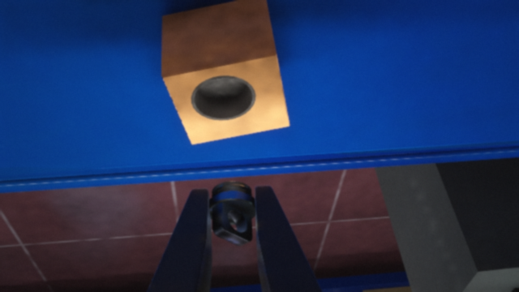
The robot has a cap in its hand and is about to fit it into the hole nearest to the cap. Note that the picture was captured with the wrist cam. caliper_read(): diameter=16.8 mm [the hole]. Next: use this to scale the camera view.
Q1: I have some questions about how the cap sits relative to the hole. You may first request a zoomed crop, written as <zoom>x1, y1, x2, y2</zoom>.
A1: <zoom>80, 2, 370, 292</zoom>
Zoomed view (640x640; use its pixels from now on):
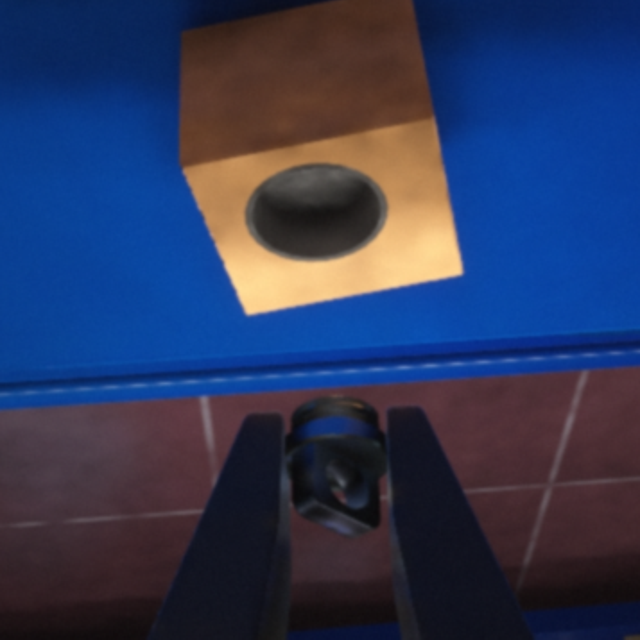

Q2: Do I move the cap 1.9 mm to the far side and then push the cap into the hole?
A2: No. That move goes the wrong way. Swing the cap's back end 3 degrees right, pivoting on its leading end. Shift the cap 1.9 mm to the near side. Then guide it straight in.

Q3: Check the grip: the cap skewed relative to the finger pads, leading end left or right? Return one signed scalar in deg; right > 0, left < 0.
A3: 0

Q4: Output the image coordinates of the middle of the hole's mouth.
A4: [316, 214]

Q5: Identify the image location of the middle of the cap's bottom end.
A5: [335, 418]

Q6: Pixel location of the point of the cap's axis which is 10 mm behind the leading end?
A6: [336, 494]

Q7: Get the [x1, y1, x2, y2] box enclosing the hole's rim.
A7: [252, 168, 380, 257]

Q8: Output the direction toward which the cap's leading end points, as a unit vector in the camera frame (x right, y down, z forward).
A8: [-0.05, -0.79, 0.61]

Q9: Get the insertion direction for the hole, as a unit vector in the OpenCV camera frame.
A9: [-0.11, -0.78, 0.61]

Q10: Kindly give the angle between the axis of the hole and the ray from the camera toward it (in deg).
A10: 47 degrees

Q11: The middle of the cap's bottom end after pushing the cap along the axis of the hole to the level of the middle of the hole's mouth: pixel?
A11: [317, 224]

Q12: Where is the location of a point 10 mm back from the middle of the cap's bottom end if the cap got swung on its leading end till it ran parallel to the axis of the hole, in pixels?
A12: [341, 493]
